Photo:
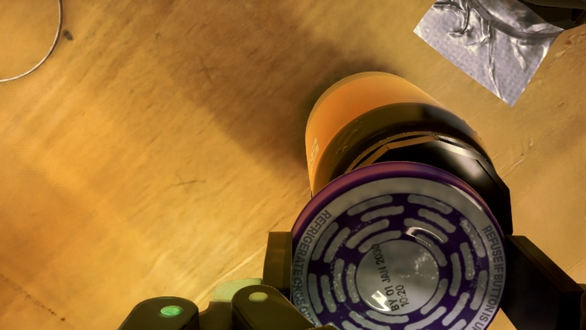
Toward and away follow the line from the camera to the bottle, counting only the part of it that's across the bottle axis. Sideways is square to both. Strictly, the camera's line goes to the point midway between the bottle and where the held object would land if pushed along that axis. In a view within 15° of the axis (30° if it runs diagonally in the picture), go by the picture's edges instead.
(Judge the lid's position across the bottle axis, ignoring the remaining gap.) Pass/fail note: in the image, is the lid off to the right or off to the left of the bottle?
Off to the left
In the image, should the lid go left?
No
